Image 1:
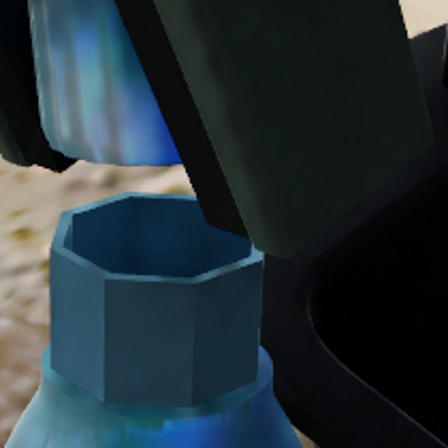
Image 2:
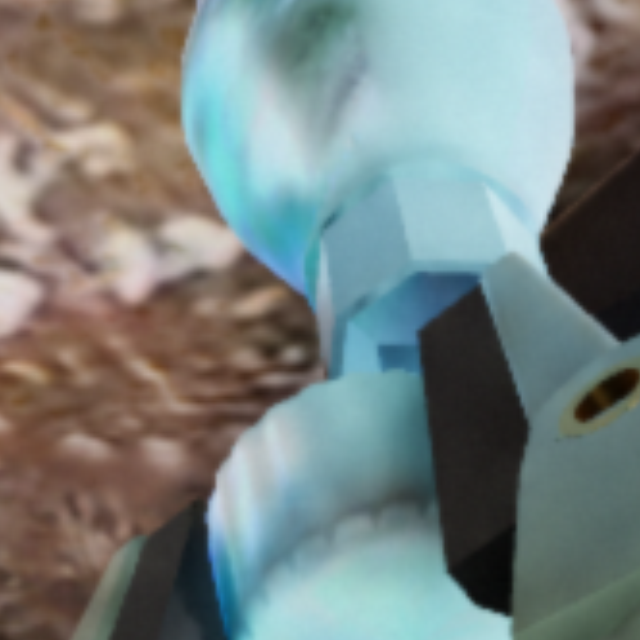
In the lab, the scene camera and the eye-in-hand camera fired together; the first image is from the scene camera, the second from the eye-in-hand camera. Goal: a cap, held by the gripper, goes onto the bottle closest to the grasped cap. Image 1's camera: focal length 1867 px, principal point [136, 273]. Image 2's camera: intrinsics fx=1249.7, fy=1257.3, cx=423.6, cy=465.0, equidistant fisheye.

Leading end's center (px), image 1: [188, 121]
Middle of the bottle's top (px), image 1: [159, 235]
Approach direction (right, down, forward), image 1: [-0.01, 0.90, 0.44]
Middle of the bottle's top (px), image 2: [444, 357]
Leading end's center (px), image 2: [369, 506]
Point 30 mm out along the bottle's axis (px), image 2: [495, 568]
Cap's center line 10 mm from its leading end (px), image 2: [390, 574]
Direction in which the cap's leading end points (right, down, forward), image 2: [-0.23, -0.59, 0.77]
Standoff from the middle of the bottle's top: 0.0185 m
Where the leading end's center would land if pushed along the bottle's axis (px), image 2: [350, 382]
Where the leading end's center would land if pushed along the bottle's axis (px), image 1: [184, 273]
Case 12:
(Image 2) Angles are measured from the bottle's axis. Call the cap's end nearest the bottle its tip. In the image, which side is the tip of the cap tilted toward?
Left
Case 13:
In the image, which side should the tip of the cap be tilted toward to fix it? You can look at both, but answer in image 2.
Right
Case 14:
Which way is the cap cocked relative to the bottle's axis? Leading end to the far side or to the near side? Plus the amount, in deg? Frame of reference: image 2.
Far side, 6°
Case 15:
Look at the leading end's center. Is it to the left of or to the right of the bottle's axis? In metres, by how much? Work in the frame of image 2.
Left, 0.0104 m
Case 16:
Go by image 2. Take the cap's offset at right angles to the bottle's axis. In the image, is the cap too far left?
Yes
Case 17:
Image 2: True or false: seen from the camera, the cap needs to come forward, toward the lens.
True
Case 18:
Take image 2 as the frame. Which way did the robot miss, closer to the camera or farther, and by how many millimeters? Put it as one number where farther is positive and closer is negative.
+1.0 mm
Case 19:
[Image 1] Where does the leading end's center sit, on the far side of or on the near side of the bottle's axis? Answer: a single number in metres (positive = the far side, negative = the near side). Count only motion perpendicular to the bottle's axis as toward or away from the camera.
-0.0101
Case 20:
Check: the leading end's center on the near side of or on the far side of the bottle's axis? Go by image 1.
Near side
